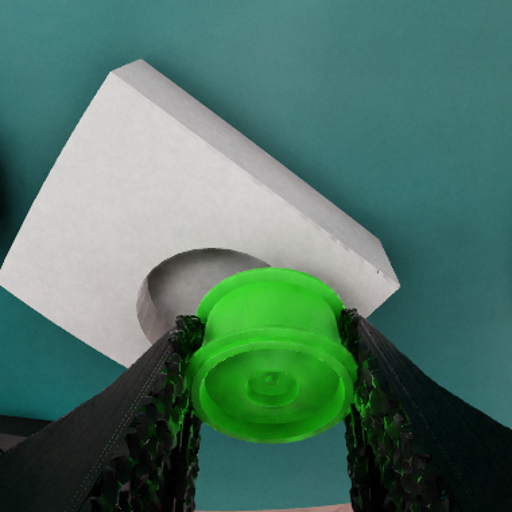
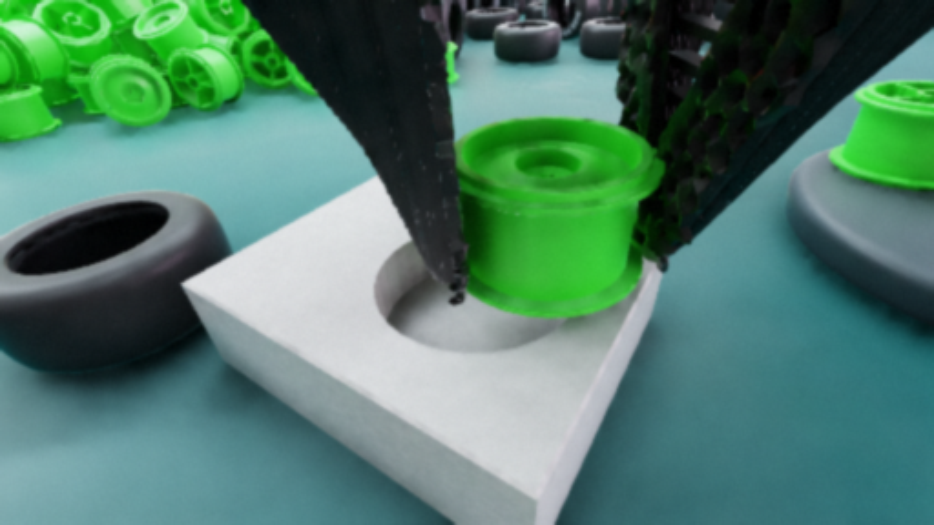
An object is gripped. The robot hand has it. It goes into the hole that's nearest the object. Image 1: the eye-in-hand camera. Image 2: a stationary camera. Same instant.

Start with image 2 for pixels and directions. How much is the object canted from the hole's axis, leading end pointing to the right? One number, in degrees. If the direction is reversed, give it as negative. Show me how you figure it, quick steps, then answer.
Leading end at (542, 260)
20 mm back along its center line: (548, 158)
If it were straight, that would be at (549, 157)
The difference has a component of 1.0 px to the left
At about 6.39 px/mm, that's 1.0 / 6.39 = 0.2 mm
Its back end leans asin(0.2 / 20) = 1° that way, so its leading end points to the right
So: 1
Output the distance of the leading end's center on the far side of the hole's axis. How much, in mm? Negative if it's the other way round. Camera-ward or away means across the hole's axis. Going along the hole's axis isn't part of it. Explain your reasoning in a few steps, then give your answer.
Image 2: leading end at (542, 260), hole at (476, 276)
Image 1: leading end at (271, 326), hole at (217, 318)
Let g be the gap along the axis, d the offset away from image 2's camera, and s the offset to the right in image 2
s ≈ 12.2 mm
In image 2 it looks 2.5 mm out along the axis: 0.79 g + 0.61 d - 0.06 s = 2.5
In image 1 it looks 0.2 mm out along the axis: 0.64 g - 0.77 d + 0.01 s = 0.2
Solving: g = 2.5 mm, d = 2.0 mm
So: 2.0
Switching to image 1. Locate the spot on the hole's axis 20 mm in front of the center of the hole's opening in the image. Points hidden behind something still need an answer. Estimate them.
(209, 382)
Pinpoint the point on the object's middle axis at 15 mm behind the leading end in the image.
(271, 374)
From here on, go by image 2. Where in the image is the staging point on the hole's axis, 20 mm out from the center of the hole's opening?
(472, 178)
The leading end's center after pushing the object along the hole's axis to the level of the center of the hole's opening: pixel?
(541, 270)
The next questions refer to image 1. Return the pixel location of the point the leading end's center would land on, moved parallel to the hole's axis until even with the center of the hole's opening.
(271, 319)
